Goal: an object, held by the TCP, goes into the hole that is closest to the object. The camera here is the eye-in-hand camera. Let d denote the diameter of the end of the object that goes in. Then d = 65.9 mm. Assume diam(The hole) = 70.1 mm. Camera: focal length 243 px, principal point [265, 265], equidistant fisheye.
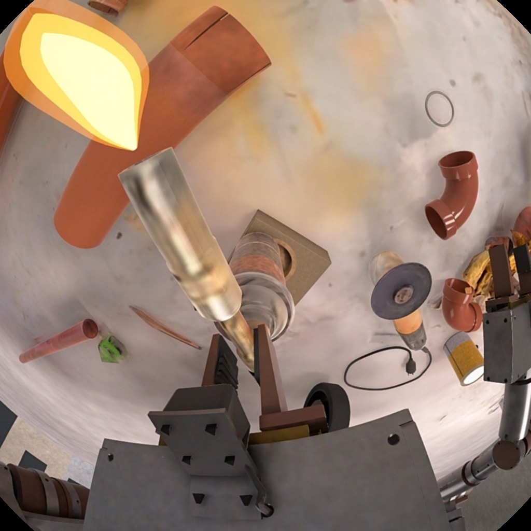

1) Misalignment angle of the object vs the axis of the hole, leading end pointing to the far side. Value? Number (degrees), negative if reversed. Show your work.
If it were straight, the object would be seen about 27° from end-on
It's seen about 17° from end-on
Its rear end leans 27 - 17 = 10° to the near side, so its leading end points to the far side
=> 10
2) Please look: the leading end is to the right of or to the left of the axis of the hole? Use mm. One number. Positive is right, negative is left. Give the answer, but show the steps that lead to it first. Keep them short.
Leading end at [257, 254], hole at [268, 263]
Gap along the axis ≈ 5.8 mm
Pushed straight in, it lands at [257, 252]
Its miss has a component of 12.7 px left
Scale that way ≈ 0.67 px/mm
Offset = 12.7 / 0.67 = 19.0 mm
=> -19.0
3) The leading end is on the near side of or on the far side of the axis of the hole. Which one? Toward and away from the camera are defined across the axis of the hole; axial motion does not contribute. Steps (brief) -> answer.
Leading end at [257, 254], hole at [268, 263]
Gap along the axis ≈ 5.8 mm
Pushed straight in, it lands at [257, 252]
Its miss has a component of 8.9 px to the near side
Scale that way ≈ 0.59 px/mm
Offset = 8.9 / 0.59 = 15.1 mm
=> near side
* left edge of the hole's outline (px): [245, 259]
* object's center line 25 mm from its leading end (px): [256, 259]
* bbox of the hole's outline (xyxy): [245, 241, 291, 282]
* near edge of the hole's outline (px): [272, 242]
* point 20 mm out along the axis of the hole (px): [268, 269]
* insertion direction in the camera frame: [0.06, -0.49, 0.87]
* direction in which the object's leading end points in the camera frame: [0.00, -0.33, 0.94]
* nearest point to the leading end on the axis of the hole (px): [268, 265]
